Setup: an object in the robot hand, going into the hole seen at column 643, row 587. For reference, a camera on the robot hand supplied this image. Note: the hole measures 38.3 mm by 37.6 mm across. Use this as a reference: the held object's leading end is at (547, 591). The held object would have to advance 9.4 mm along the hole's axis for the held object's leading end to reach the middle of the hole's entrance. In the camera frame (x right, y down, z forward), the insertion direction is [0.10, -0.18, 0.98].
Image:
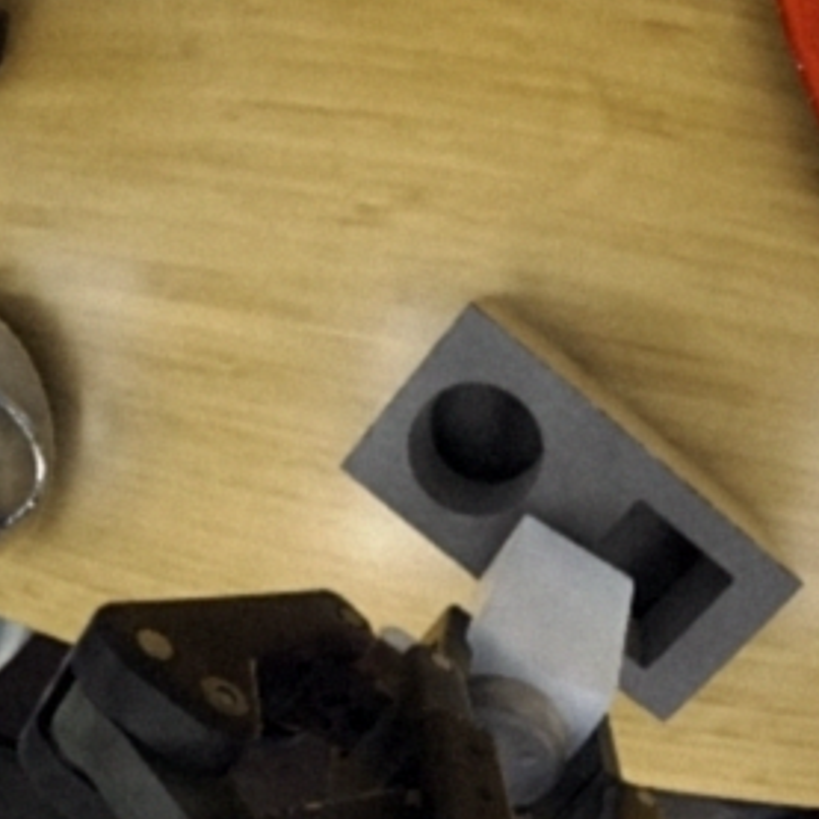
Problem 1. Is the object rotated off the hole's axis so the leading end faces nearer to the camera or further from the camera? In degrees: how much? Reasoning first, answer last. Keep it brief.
Leading end at (547, 591)
50 mm back along its center line: (508, 708)
If it were straight, that would be at (537, 681)
The difference has a component of 28.8 px further from the camera
At about 3.94 px/mm, that's 28.8 / 3.94 = 7.3 mm
Its tail end leans asin(7.3 / 50) = 8° that way, so its leading end points nearer to the camera
Final answer: 8° nearer

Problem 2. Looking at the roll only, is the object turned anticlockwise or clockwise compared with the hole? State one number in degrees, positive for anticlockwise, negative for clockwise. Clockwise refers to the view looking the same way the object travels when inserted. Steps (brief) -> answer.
Across its leading end, its midline runs from (494, 559) to (599, 623)
Matched to the hole, that would run from (499, 553) to (594, 628)
So it's rolled about 8° anticlockwise
Final answer: 8

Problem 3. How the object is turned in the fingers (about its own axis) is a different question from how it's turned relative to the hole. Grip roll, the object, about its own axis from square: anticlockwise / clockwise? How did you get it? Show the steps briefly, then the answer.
Across its leading end, its midline runs from (494, 559) to (599, 623)
Square in the fingers, that would run from (498, 554) to (595, 628)
So it's rolled about 7° anticlockwise
Final answer: anticlockwise

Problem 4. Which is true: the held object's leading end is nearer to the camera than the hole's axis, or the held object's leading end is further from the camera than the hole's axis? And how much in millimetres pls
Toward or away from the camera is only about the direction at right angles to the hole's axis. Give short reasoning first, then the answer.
Leading end at (547, 591), hole at (643, 587)
Gap along the axis ≈ 9.4 mm
Pushed straight in, it lands at (548, 579)
Its miss has a component of 13.4 px nearer to the camera
Scale that way ≈ 3.27 px/mm
Offset = 13.4 / 3.27 = 4.1 mm
Final answer: 4.1 mm nearer

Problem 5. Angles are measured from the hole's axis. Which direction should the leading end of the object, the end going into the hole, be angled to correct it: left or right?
left

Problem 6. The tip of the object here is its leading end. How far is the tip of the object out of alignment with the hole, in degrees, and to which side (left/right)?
8 degrees, right
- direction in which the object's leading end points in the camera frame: [0.23, -0.33, 0.92]
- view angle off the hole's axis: 23°
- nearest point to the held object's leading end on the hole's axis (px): (645, 601)
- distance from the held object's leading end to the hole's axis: 26.8 mm
